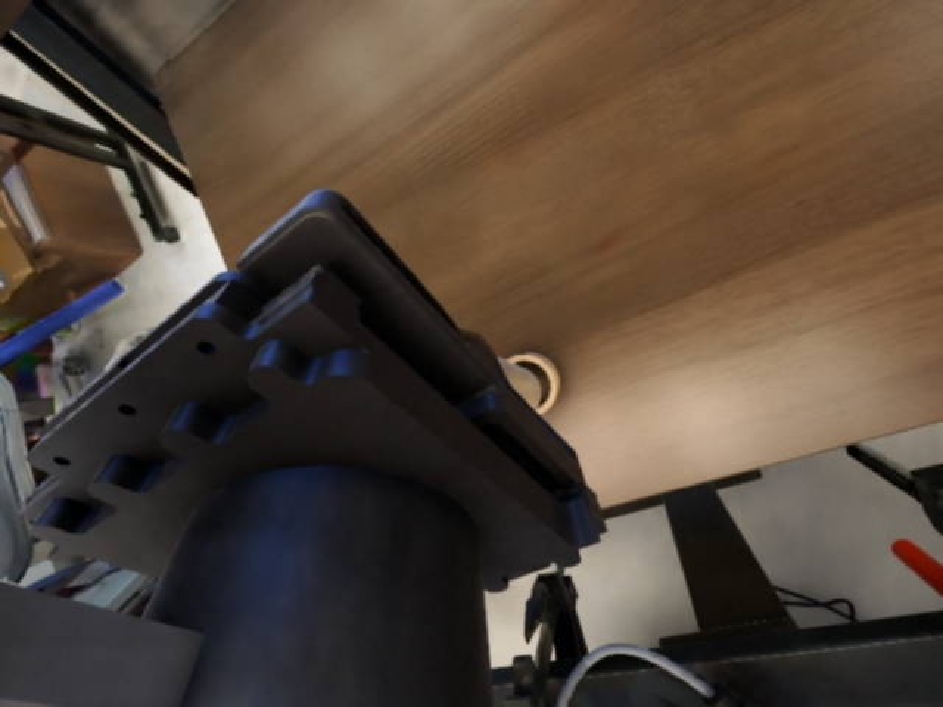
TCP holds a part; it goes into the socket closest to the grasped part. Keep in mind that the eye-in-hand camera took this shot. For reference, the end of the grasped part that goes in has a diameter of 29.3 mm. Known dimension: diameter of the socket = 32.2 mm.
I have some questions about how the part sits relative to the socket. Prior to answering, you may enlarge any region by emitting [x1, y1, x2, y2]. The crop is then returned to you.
[440, 300, 590, 450]
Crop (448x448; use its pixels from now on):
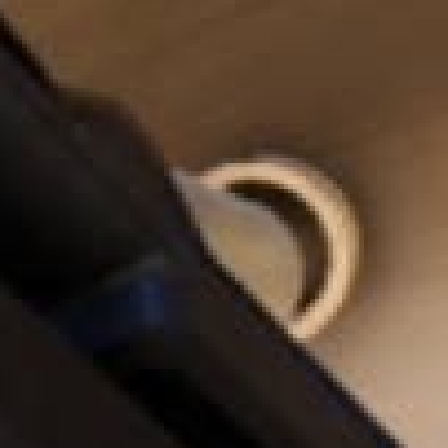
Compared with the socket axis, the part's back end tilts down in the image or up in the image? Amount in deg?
Can't tell exactly from this view: probably between 19.0° up and 10.0° down. I'd look again from closer, or from another side.
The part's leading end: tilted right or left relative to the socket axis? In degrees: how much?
Hard to tell from this view: probably between 5.0° right and 34.0° right. I'd look again from closer, or from another side.
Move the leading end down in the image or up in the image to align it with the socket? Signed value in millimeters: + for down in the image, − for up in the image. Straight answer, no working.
0
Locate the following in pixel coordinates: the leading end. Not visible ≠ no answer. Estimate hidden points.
(231, 275)
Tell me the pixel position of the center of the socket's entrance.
(253, 256)
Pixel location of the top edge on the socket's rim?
(254, 180)
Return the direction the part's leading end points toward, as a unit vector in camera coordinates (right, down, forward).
[0.44, 0.17, 0.88]
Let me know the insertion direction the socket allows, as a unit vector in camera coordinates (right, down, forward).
[0.32, -0.09, 0.94]
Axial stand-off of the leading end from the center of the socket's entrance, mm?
Can't tell exactly at this size: roughly 14 to 42 mm. A closer look would help.
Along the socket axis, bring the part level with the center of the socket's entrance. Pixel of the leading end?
(253, 256)
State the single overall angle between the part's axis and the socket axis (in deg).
17.4°
